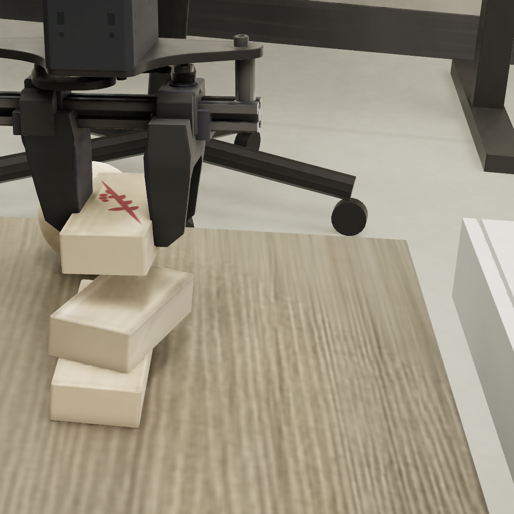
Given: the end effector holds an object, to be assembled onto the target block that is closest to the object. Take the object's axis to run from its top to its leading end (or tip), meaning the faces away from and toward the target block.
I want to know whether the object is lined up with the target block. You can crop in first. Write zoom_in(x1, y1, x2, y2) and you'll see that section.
zoom_in(0, 150, 280, 430)
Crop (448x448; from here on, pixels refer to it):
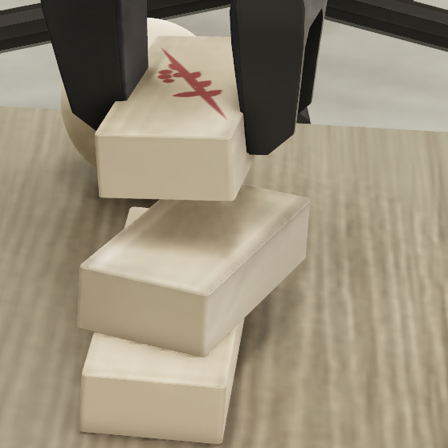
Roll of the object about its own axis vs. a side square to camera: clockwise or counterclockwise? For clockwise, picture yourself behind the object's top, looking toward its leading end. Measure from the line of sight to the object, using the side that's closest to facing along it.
Clockwise
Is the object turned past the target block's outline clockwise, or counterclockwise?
counterclockwise
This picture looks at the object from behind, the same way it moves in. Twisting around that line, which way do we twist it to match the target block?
Clockwise.
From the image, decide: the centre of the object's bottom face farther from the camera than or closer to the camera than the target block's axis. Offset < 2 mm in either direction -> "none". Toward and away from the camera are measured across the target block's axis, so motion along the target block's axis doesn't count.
Farther
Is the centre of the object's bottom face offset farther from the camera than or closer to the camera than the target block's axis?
Farther
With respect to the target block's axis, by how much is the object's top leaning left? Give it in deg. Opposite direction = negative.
7
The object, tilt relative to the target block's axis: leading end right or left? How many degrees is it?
Right, 7°
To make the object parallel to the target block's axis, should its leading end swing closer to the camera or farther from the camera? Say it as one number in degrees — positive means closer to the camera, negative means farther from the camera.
0
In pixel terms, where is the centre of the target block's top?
(199, 229)
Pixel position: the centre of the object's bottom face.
(195, 145)
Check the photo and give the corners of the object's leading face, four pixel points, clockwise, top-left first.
(160, 94), (284, 97), (233, 202), (98, 198)
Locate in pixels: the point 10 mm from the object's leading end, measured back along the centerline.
(192, 103)
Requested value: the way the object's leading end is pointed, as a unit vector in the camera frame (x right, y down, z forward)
[0.03, 0.93, 0.38]
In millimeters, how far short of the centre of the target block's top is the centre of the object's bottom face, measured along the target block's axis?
13.5 mm
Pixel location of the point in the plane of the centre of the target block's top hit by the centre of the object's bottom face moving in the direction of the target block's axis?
(191, 202)
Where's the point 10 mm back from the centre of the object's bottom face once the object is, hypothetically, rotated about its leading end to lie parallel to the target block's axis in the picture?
(198, 103)
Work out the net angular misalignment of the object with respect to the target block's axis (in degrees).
7°
